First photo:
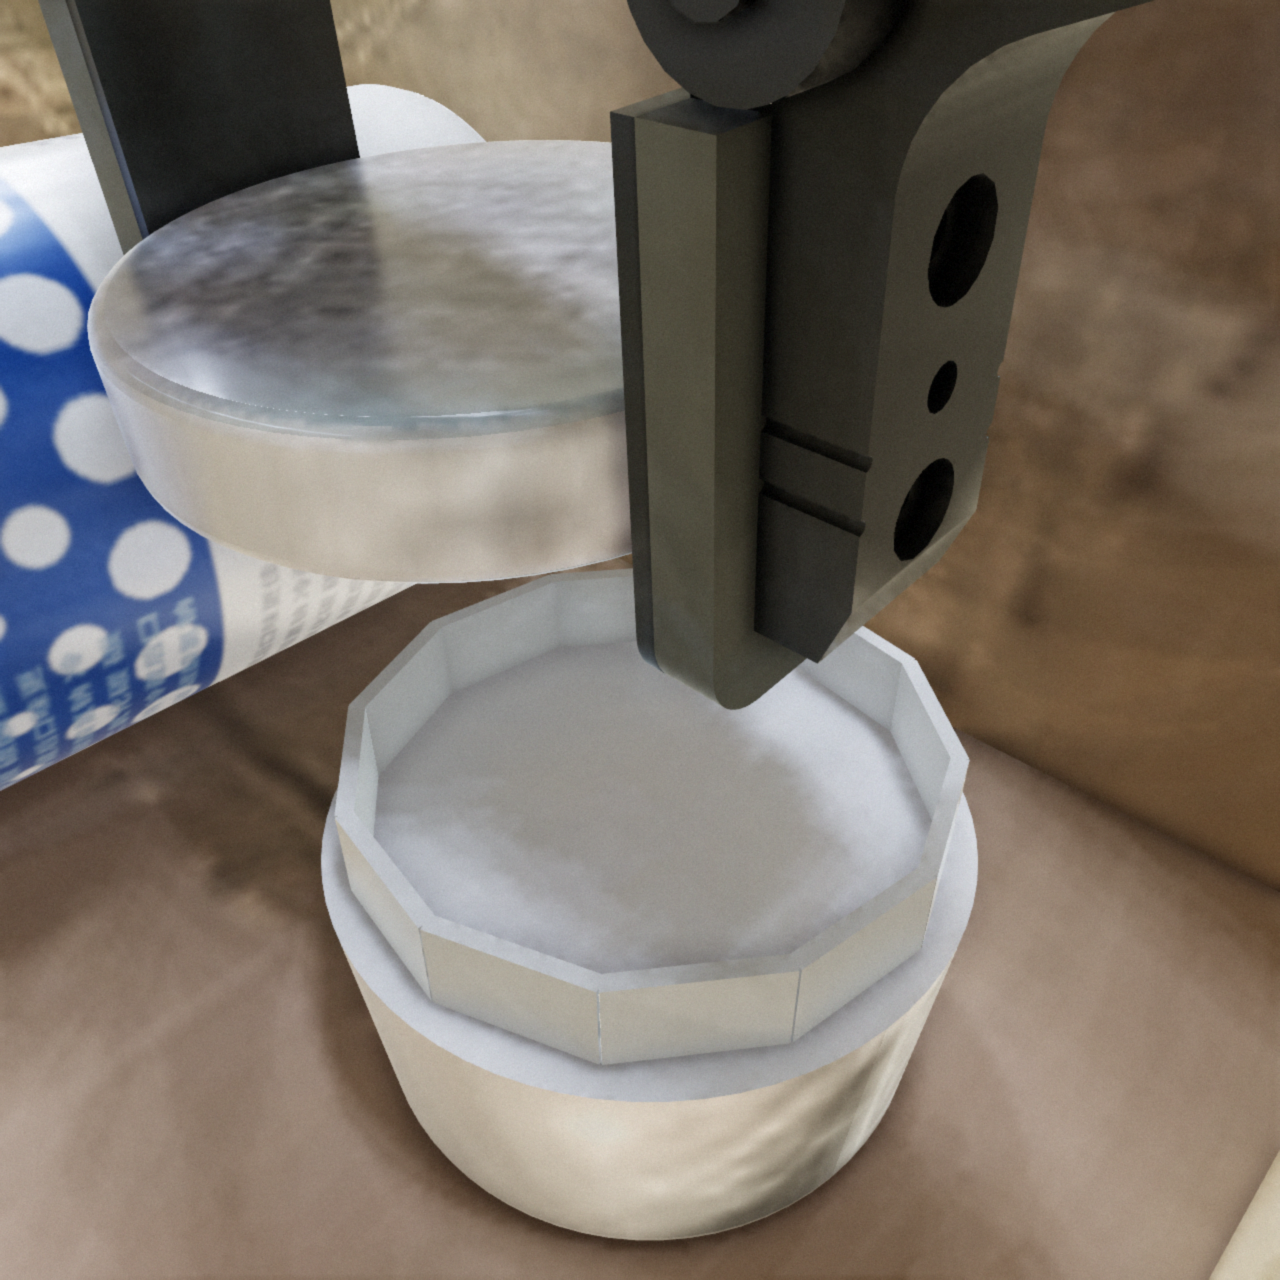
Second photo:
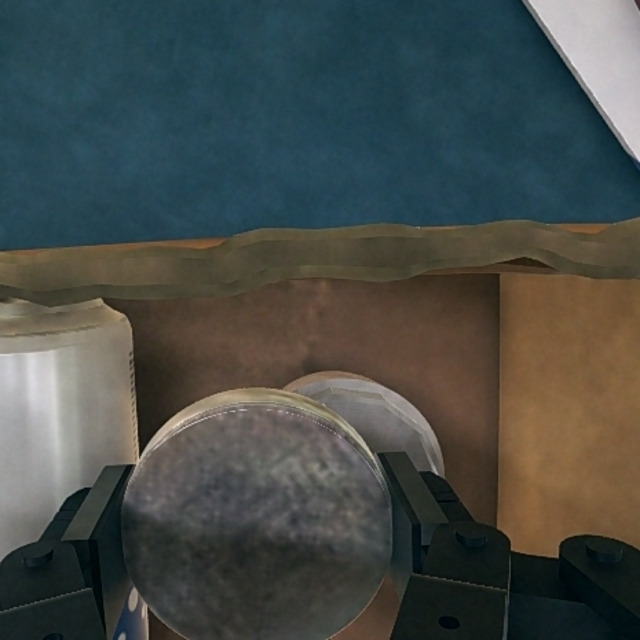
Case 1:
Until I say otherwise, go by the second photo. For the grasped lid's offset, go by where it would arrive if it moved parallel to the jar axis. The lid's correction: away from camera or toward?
Away from the camera.
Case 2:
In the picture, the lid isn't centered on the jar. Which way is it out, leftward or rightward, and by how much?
Leftward, 22 mm
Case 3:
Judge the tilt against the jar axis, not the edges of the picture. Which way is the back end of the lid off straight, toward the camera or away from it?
Away from the camera, by 3.9°.
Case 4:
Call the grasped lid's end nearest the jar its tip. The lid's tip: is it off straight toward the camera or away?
Toward, by 3.9°.
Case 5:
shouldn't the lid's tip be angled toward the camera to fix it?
no
